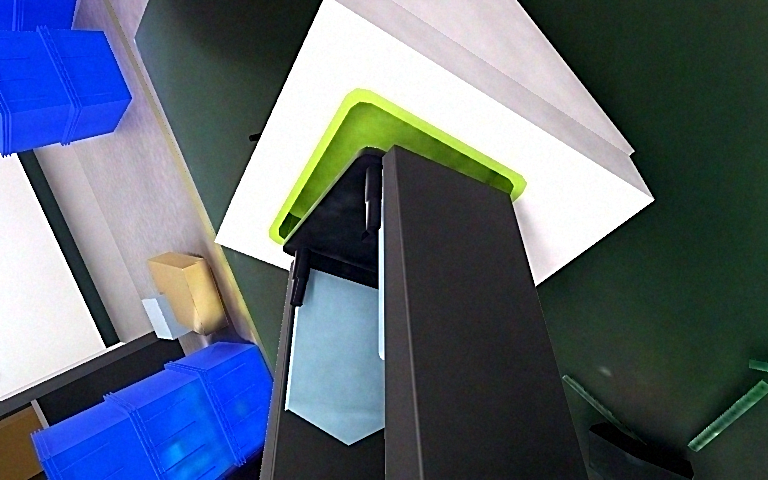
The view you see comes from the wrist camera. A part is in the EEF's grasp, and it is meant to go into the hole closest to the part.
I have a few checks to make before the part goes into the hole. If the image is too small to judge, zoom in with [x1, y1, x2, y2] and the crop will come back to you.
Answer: [240, 0, 620, 380]
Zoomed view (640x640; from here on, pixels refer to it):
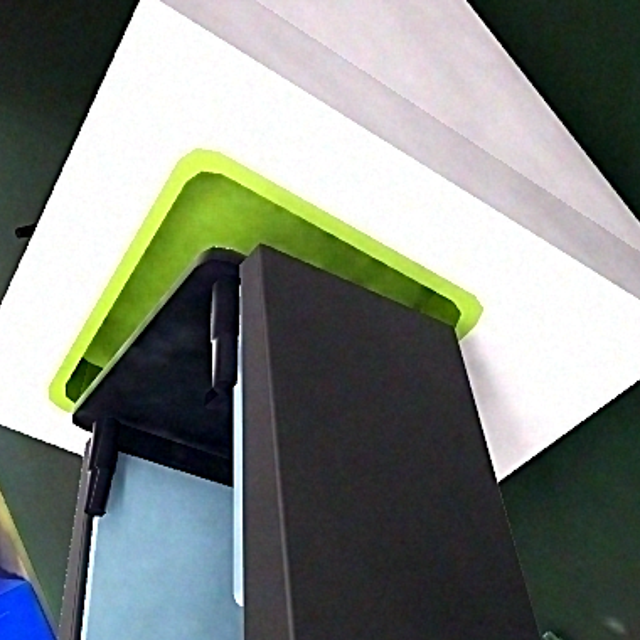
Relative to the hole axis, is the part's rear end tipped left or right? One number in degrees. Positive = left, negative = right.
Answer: -1.0
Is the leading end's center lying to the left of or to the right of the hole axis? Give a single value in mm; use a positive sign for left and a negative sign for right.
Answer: -0.1
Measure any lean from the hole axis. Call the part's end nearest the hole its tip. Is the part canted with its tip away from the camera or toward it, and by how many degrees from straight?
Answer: Tip toward the camera, 10.2°
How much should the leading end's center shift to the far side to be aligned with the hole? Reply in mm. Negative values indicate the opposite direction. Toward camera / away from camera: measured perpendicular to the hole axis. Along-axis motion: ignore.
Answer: 0.1
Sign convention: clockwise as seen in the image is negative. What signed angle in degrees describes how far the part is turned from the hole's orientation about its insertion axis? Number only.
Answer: -2.2
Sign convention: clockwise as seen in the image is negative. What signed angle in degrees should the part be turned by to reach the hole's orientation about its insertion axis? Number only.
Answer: 2.2
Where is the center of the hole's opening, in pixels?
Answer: (250, 358)
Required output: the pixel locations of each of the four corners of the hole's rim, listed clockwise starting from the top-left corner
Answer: (198, 160), (472, 311), (285, 490), (57, 397)
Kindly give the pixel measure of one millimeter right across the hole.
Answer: 6.6
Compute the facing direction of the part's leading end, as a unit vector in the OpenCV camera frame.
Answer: [0.03, -0.83, 0.56]
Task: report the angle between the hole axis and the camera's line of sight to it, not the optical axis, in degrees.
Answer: 42.2
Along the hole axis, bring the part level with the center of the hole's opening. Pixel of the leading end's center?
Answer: (251, 357)
